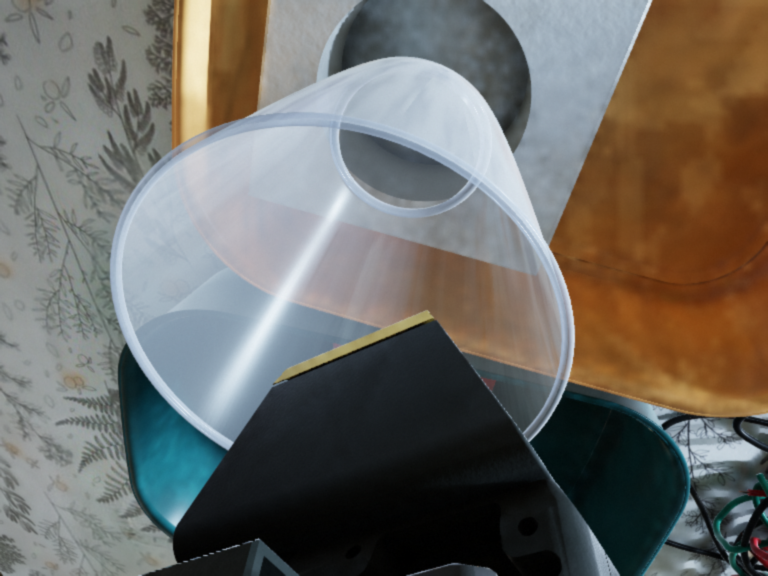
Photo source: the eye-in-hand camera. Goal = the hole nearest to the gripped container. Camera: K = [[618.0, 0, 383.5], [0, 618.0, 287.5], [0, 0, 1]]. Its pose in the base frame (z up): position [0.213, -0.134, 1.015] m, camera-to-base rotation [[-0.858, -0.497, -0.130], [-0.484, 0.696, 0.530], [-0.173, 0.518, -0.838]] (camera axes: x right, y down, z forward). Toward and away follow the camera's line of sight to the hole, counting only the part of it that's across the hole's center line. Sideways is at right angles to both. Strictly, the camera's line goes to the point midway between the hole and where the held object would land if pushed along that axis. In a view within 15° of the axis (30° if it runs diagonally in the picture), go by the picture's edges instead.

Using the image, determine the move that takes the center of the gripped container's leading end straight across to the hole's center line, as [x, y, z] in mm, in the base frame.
[3.1, -8.5, 0.0]
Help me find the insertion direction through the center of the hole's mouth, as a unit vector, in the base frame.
[0.00, 0.00, -1.00]
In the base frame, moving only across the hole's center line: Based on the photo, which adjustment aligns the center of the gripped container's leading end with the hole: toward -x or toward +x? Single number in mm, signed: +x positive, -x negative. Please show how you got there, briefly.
Move to the right ≈ -2.0 mm, along [-0.99, -0.12, 0.00]
Move further from the camera ≈ -8.8 mm, along [-0.12, 0.99, 0.00]
x: -2.0 × -0.99 + -8.8 × -0.12 = 3.0 mm
Answer: 3.0
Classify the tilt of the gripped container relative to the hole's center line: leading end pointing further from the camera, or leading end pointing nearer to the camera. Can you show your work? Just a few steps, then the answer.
If it were straight, the gripped container would be seen about 20° from end-on
It's seen about 23° from end-on
Its rear end leans 23 - 20 = 3° further from the camera, so its leading end points nearer to the camera
Answer: nearer
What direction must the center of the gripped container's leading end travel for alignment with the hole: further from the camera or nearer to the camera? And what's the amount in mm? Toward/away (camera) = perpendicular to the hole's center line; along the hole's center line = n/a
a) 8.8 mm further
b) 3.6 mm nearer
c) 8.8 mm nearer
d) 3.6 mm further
c
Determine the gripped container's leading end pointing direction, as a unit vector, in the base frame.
[0.02, -0.05, -1.00]
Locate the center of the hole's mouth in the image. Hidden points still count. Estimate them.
x=420, y=101
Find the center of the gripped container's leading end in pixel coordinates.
x=409, y=142
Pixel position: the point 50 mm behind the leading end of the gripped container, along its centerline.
x=378, y=221
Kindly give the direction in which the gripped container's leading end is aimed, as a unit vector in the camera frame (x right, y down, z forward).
[0.18, -0.56, 0.81]
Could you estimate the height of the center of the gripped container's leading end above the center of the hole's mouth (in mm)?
12.9 mm
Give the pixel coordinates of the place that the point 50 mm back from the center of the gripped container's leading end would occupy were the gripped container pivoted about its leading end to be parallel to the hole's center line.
x=379, y=211
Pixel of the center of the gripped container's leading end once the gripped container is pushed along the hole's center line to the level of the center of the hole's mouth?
x=415, y=129
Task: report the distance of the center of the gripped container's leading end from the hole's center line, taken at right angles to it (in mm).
9.0 mm
